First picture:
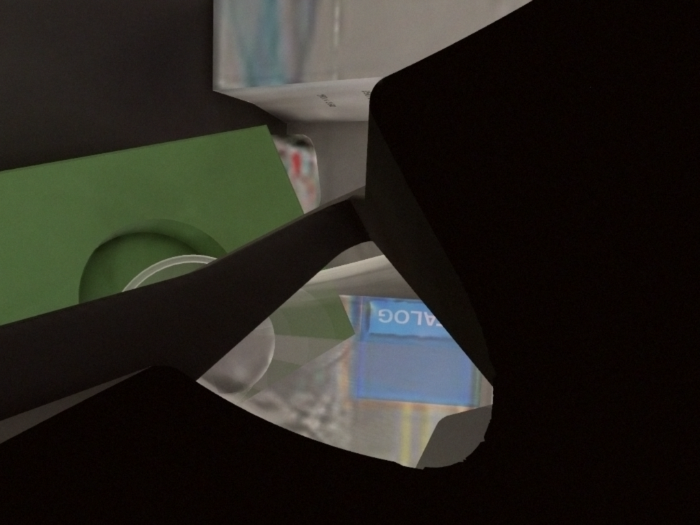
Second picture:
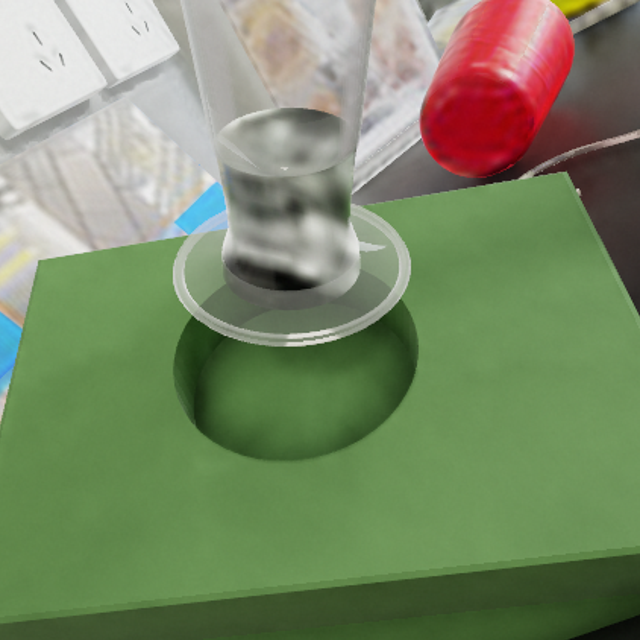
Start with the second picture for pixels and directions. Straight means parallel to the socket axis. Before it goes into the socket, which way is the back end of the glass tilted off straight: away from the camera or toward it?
The back end is tilted 7° away from the camera.

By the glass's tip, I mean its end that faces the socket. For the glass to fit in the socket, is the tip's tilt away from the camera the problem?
No

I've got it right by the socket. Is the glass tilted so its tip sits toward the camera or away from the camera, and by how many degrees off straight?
Tip toward the camera, 7°

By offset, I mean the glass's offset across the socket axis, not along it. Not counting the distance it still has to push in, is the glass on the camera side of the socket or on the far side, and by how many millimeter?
On the far side, 13.2 mm.

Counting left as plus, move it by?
3.6 mm

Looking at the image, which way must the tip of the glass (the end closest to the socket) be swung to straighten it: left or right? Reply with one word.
right

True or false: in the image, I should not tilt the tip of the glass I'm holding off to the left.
True

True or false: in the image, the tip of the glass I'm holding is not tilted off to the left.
False
